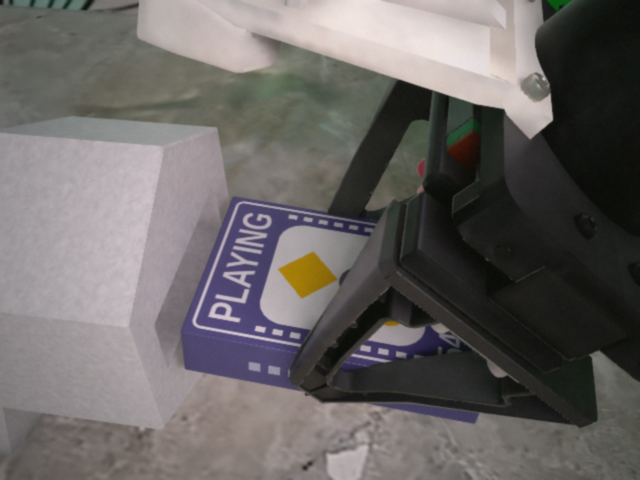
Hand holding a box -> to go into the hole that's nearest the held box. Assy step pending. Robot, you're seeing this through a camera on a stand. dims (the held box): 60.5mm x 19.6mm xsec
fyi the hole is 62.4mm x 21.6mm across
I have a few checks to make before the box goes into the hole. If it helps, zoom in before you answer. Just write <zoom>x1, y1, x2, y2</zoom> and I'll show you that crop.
<zoom>50, 90, 430, 470</zoom>
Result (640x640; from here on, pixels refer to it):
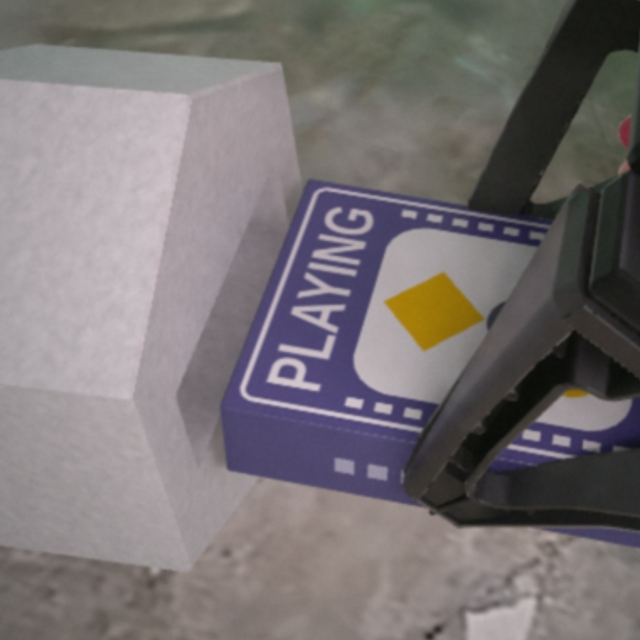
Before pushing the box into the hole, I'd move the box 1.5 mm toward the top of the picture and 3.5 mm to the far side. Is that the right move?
Not yet. That move goes the wrong way. Swing the box's tail end 4° toward the top of the picture and 4° to the near side, pivoting on its leading end. Shift the box 1.5 mm toward the top of the picture and 3.5 mm to the near side. Then push it straight in.
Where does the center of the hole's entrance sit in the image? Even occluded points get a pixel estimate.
(239, 304)
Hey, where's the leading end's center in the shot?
(268, 315)
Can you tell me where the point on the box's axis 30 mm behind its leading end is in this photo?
(420, 342)
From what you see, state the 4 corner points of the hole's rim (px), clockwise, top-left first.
(276, 156), (290, 233), (198, 470), (175, 395)
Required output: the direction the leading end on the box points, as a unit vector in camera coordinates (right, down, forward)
[-0.98, -0.17, 0.07]
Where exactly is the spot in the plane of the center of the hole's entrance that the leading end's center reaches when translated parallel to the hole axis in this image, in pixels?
(244, 312)
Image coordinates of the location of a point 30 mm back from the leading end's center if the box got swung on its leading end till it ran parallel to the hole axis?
(420, 332)
